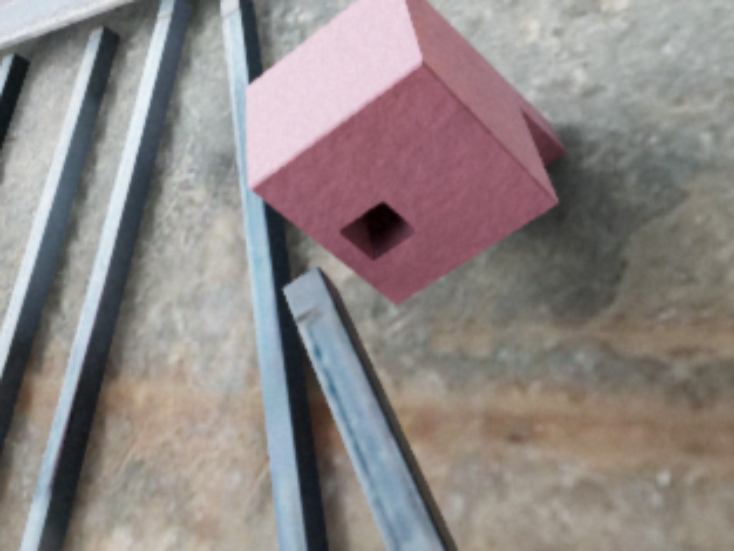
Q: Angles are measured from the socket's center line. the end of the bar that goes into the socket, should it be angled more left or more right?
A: right

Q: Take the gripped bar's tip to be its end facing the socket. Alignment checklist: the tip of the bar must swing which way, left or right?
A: right

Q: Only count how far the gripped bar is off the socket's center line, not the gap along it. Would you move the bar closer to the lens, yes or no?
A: Yes

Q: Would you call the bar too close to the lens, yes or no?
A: No

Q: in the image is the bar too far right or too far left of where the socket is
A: too far left

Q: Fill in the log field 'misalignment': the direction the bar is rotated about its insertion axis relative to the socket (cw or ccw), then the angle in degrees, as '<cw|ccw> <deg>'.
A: cw 13
